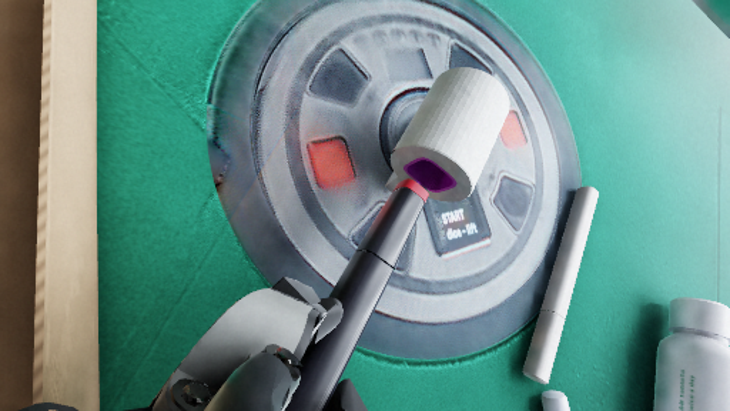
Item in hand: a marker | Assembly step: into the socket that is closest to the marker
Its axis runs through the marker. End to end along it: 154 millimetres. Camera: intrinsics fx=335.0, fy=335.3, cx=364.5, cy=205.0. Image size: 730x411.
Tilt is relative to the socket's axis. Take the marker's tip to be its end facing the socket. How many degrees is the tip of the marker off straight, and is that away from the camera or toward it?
2.4°, away from the camera

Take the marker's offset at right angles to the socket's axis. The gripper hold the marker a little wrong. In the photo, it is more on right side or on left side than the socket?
Left side

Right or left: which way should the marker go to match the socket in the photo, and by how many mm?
Right, 4 mm
